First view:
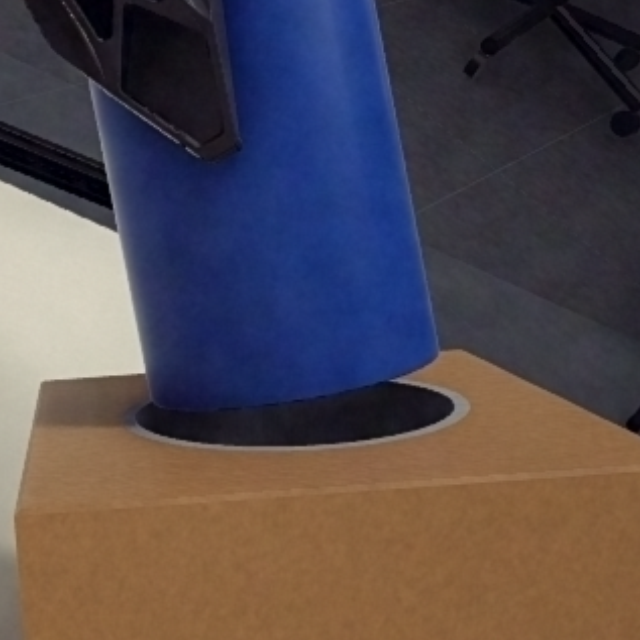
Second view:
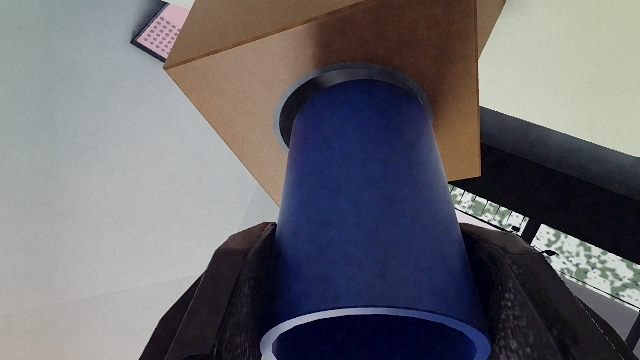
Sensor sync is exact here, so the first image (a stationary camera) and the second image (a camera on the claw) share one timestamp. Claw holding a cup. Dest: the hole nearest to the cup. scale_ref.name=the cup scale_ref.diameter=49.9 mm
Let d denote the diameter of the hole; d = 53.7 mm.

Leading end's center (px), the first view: (291, 374)
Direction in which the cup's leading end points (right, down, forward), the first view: [0.19, 0.98, 0.03]
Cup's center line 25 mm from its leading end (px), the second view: (363, 191)
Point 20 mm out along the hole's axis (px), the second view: (352, 172)
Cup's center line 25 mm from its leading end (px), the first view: (265, 234)
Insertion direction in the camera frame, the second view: [0.04, -0.80, 0.60]
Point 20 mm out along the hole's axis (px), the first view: (283, 292)
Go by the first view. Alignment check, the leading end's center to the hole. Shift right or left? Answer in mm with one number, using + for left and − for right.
0.6
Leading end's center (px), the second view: (360, 140)
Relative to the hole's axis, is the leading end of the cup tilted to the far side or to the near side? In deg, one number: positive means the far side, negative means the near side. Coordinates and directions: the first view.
-1
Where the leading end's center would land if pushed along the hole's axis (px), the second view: (360, 129)
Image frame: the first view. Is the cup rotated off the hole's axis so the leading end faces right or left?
Right
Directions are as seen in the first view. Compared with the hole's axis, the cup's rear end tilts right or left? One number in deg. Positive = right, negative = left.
-7
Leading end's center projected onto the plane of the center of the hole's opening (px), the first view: (293, 403)
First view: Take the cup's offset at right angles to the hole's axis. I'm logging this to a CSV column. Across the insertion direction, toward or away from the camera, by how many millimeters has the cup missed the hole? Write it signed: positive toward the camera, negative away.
-3.1
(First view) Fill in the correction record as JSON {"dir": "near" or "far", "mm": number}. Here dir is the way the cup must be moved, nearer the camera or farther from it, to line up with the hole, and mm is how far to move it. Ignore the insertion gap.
{"dir": "near", "mm": 3.1}
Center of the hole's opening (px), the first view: (290, 407)
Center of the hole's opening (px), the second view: (351, 129)
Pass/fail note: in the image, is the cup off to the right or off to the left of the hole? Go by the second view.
Off to the right
